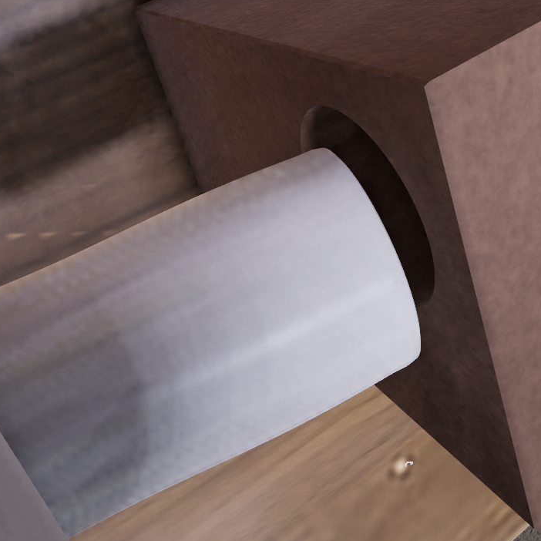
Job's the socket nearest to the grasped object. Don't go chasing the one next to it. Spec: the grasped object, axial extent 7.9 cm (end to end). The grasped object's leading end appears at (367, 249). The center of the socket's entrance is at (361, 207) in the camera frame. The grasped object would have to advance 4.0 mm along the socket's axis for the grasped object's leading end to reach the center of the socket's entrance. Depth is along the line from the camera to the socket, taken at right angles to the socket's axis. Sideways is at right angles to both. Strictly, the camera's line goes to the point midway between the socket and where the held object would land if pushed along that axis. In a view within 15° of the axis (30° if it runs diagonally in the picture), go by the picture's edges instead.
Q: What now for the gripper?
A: Swing the grasped object's back end 6.4° toward the bottom of the picture and 9.5° to the near side, pivoting on its leading end. Move the grasped object 5.3 mm toward the top of the picture and 3.5 mm to the far side. Then push it straight in.
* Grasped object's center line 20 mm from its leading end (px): (232, 313)
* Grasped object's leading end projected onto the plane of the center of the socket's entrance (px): (389, 235)
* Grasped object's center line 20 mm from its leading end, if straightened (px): (242, 328)
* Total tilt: 11.4°
